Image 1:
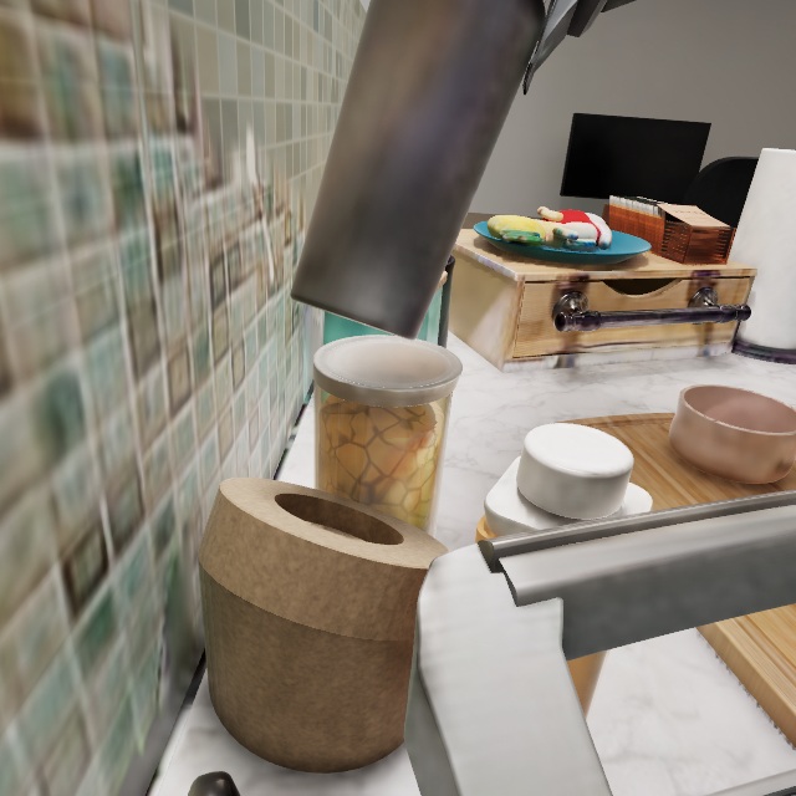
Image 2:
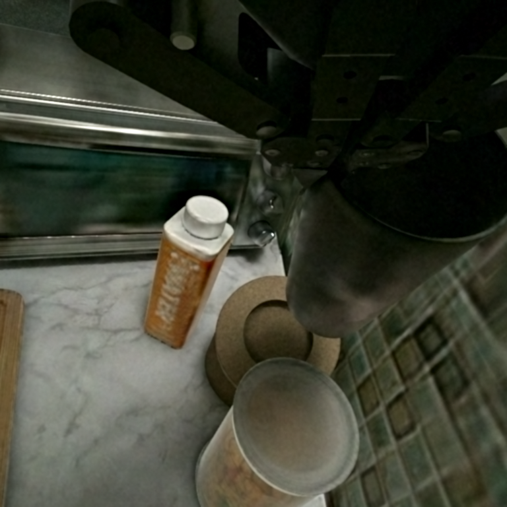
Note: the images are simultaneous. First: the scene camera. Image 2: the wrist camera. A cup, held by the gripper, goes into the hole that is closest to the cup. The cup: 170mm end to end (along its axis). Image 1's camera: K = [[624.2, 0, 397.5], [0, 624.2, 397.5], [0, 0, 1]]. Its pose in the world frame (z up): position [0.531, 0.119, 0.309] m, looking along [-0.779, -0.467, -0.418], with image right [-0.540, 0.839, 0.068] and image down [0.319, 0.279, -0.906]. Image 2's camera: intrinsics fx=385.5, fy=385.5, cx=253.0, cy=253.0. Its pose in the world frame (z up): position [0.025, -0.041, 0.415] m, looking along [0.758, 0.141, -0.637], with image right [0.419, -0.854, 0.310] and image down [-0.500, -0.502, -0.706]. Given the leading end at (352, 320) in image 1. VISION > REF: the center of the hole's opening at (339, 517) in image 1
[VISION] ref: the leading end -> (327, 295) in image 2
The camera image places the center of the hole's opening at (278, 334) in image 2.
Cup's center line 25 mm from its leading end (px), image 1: (367, 274)
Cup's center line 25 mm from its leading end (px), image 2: (334, 284)
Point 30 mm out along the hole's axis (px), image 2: (282, 329)
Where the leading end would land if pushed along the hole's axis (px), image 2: (303, 322)
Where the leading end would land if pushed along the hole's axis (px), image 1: (289, 507)

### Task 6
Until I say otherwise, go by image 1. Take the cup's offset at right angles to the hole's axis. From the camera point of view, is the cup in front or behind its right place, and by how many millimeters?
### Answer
In front, 12.9 mm

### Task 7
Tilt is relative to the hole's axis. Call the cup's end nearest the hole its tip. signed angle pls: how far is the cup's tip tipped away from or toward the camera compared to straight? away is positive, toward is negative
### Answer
+5°

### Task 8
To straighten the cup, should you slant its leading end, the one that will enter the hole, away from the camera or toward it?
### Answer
toward

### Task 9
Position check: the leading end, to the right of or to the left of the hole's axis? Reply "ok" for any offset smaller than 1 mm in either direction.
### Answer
Left

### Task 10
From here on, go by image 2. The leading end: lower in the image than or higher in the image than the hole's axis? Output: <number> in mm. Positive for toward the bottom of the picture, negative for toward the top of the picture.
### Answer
-13.2
